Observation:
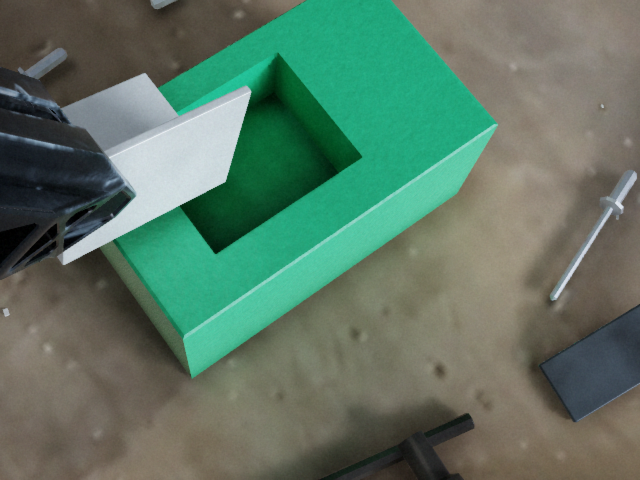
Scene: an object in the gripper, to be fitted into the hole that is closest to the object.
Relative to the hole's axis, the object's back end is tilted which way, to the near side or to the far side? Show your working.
If it were straight, the object would be seen about 25° from end-on
It's seen about 33° from end-on
Its back end leans 33 - 25 = 8° to the far side, so its bottom points to the near side
=> Far side
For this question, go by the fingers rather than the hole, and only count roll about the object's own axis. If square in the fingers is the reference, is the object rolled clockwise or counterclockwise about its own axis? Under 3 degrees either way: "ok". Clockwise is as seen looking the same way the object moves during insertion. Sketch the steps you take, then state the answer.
Across its bottom, its midline runs from (20, 205) to (184, 128)
Square in the fingers, that would run from (20, 204) to (185, 129)
So it's rolled about 1° counterclockwise
=> ok
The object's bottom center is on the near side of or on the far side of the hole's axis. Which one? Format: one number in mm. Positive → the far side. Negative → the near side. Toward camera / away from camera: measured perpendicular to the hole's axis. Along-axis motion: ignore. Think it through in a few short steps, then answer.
Bottom at (106, 165), hole at (247, 148)
Gap along the axis ≈ 7.1 mm
Pushed straight in, it lands at (110, 177)
Its miss has a component of 12.5 px to the near side
Scale that way ≈ 3.9 px/mm
Offset = 12.5 / 3.9 = 3.2 mm
=> -3.2
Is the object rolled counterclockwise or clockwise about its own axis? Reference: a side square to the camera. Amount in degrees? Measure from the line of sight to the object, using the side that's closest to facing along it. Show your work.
Across its bottom, its midline runs from (20, 205) to (184, 128)
Square to the camera, that would run from (8, 156) to (200, 173)
So it's rolled about 36° counterclockwise
=> 36 degrees counterclockwise
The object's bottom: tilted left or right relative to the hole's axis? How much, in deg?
10 degrees left
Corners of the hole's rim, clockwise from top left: (130, 140), (277, 51), (363, 157), (215, 254)
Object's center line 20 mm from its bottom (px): (110, 111)
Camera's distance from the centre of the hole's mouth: 21.8 cm
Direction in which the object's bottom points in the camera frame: [-0.24, 0.48, 0.85]
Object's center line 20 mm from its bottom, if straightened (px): (93, 124)
